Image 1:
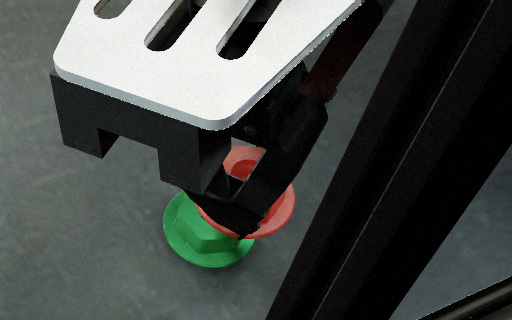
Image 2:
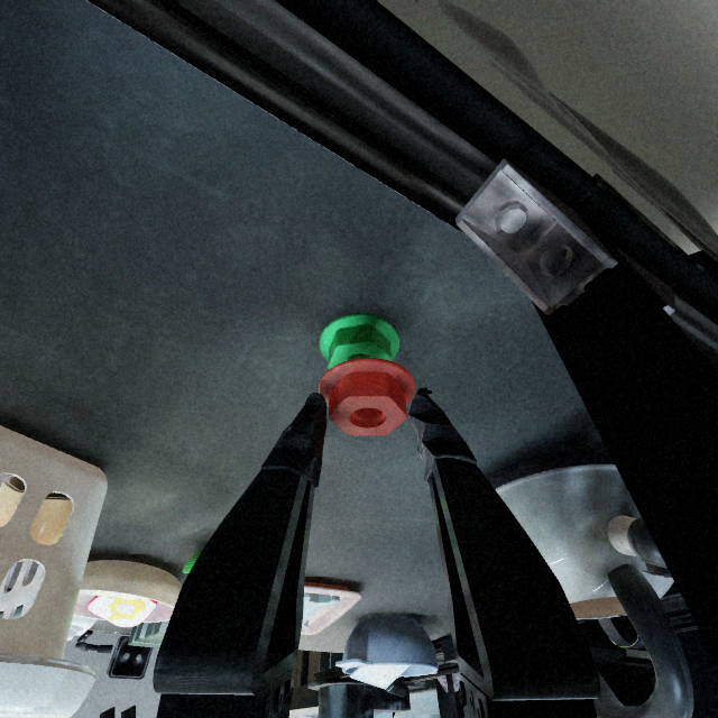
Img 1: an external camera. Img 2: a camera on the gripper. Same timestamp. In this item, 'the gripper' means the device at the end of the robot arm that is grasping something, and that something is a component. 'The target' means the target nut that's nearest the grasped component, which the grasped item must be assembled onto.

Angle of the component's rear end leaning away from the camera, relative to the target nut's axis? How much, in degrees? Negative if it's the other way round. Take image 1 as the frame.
1
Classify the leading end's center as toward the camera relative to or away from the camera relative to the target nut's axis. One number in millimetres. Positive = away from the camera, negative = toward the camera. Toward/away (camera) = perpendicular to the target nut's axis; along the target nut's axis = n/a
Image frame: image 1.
-4.5
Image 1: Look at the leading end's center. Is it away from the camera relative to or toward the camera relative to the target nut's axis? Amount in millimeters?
toward, 4.5 mm
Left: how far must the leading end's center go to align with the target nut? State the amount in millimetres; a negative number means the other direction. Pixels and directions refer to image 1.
7.9
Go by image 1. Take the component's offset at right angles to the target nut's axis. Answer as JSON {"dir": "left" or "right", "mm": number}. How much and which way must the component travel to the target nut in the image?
{"dir": "left", "mm": 7.9}
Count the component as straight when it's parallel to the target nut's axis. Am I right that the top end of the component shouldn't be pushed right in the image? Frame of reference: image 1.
No
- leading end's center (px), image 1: (243, 196)
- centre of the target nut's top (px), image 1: (215, 209)
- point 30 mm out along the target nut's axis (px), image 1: (230, 162)
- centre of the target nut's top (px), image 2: (359, 364)
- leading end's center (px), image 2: (367, 388)
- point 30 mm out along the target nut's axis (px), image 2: (361, 425)
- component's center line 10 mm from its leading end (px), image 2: (367, 411)
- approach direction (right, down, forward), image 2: [-0.01, -0.71, 0.70]
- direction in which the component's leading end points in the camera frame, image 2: [-0.01, -0.75, 0.66]
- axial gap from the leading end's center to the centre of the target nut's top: 20.0 mm
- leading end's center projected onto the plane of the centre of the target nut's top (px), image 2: (365, 349)
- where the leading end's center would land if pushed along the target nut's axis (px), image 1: (233, 226)
